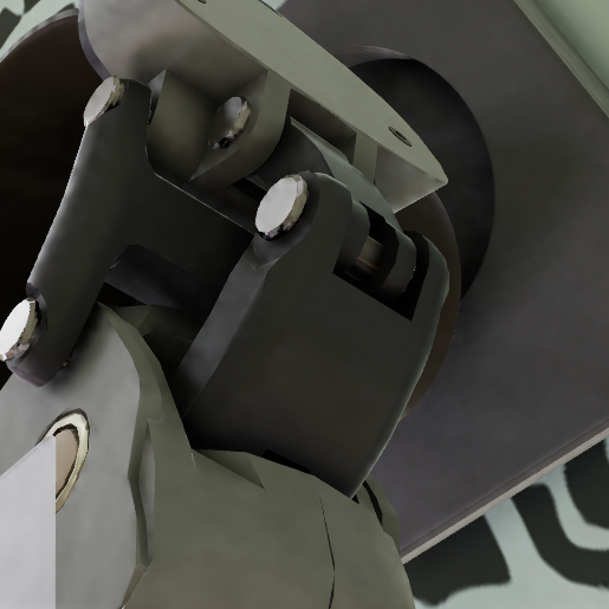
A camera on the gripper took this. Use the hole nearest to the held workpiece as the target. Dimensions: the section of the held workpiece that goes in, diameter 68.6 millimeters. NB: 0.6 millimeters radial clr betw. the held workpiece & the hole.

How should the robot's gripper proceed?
Swing the held workpiece's back end 11 degrees toward the bottom of the picture and 11 degrees toward the viewer, pivoting on its leading end. Shift the held workpiece 21.3 mm toward the top of the picture and 4.2 mm away from the viewer. Then slide it straight in.
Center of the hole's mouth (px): (344, 200)
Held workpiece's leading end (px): (338, 297)
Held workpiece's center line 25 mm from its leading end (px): (258, 275)
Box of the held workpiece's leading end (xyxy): [233, 155, 464, 448]
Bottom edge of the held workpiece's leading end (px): (315, 446)
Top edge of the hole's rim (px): (349, 46)
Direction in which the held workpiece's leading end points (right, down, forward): [0.72, 0.25, 0.65]
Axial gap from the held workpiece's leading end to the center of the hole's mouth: 9.2 mm
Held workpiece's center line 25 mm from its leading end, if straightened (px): (275, 299)
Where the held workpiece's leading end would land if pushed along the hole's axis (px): (358, 296)
